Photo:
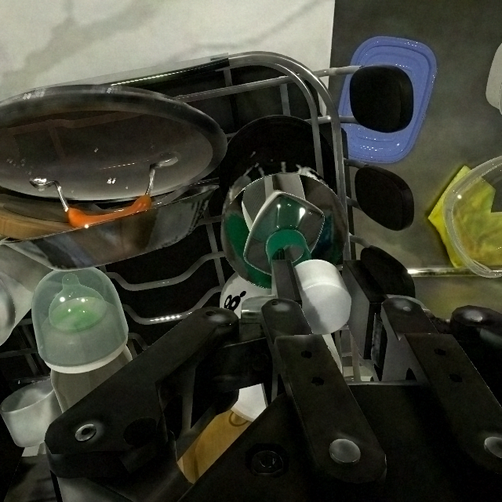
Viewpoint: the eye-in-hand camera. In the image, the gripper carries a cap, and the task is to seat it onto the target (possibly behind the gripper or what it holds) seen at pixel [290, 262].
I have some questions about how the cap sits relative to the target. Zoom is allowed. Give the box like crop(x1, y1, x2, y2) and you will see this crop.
crop(240, 190, 390, 340)
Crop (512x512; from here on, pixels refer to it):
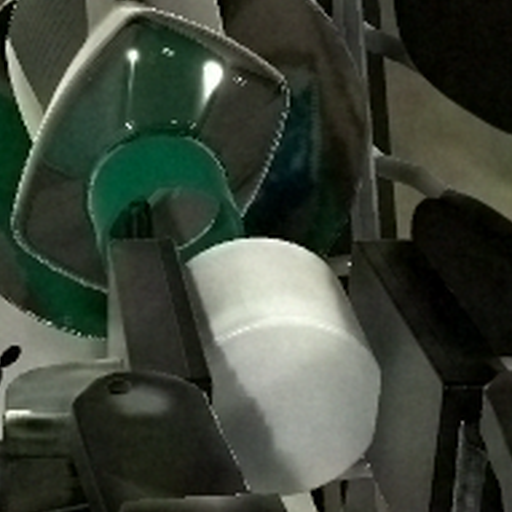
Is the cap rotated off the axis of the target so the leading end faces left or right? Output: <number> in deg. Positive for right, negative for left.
0.0
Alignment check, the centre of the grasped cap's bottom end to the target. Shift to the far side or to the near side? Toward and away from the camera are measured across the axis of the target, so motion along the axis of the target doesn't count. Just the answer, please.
Far side
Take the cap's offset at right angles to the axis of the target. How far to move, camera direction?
4 mm away from the camera.
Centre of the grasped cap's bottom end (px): (249, 325)
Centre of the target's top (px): (173, 247)
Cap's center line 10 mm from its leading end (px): (265, 371)
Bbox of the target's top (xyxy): [100, 181, 245, 310]
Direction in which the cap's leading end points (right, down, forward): [-0.05, -0.44, 0.89]
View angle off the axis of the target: 28.0°
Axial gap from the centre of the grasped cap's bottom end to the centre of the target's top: 3.2 cm
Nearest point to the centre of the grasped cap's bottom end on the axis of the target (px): (206, 368)
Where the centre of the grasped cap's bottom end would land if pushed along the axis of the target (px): (209, 209)
